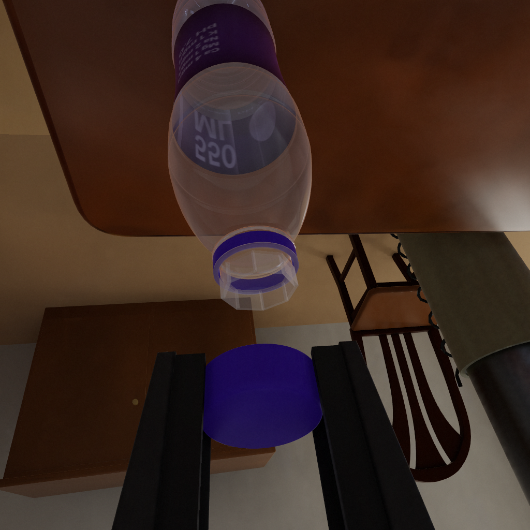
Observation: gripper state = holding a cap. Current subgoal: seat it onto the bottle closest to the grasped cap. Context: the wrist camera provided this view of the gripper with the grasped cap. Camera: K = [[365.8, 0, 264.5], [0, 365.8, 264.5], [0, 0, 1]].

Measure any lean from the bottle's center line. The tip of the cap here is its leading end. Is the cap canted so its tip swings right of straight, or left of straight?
Right

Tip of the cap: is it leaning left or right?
Right.

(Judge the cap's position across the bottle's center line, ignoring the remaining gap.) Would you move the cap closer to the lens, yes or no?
No

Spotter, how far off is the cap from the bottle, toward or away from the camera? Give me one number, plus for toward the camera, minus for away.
+8.1 mm

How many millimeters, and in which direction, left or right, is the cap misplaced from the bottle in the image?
3.8 mm, left

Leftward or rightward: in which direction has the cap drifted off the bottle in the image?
Leftward

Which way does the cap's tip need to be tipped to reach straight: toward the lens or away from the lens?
Toward the lens, by 15°.

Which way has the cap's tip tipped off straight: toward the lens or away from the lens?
Away from the lens, by 15°.

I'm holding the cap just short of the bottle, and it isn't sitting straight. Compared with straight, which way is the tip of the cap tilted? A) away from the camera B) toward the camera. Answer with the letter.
A
